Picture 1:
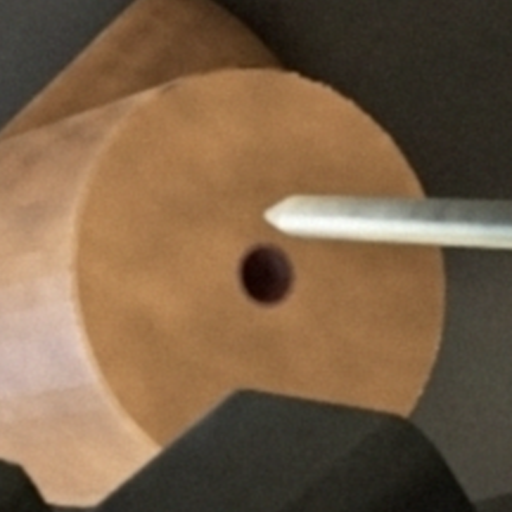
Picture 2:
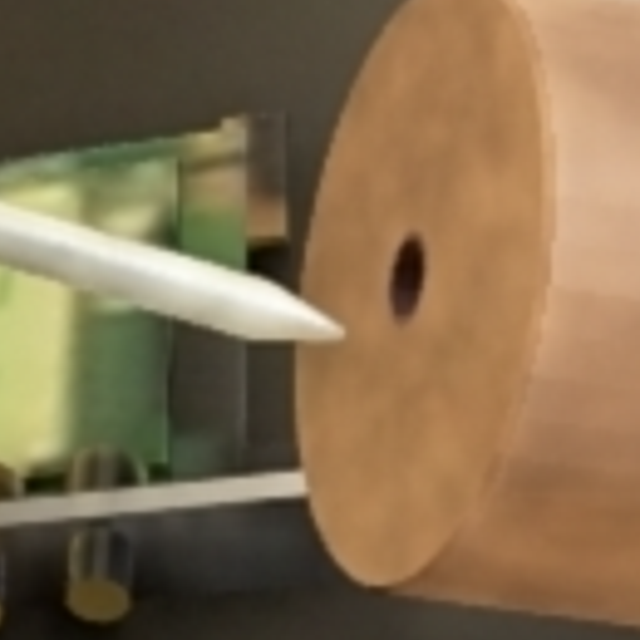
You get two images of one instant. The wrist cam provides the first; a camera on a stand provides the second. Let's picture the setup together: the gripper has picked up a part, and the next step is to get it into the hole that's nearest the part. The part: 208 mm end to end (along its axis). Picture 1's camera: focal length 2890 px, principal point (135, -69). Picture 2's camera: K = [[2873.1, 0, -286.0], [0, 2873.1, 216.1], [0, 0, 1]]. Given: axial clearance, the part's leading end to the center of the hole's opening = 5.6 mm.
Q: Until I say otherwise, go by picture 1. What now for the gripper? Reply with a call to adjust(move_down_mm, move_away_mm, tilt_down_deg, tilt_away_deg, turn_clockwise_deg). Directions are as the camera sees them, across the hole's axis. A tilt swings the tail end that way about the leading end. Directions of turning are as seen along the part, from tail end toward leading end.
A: adjust(5.8, 1.4, -8, 3, 0)
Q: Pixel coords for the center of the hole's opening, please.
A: (266, 275)
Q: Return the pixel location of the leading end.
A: (268, 215)
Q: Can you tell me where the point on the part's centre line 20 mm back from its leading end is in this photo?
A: (369, 219)
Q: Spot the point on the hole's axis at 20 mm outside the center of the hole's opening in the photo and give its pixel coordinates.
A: (368, 254)
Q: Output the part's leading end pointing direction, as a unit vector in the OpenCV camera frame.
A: [-0.43, 0.07, 0.90]
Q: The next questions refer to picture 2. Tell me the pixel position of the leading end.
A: (341, 333)
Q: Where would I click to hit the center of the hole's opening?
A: (407, 278)
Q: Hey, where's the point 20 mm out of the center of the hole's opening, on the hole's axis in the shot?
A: (129, 237)
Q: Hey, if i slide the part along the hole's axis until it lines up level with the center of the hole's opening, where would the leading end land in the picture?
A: (420, 345)
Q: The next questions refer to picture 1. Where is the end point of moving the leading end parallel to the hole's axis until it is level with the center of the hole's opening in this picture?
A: (241, 221)
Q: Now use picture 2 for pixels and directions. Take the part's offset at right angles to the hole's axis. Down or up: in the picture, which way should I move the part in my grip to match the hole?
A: up
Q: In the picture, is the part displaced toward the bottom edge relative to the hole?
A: Yes
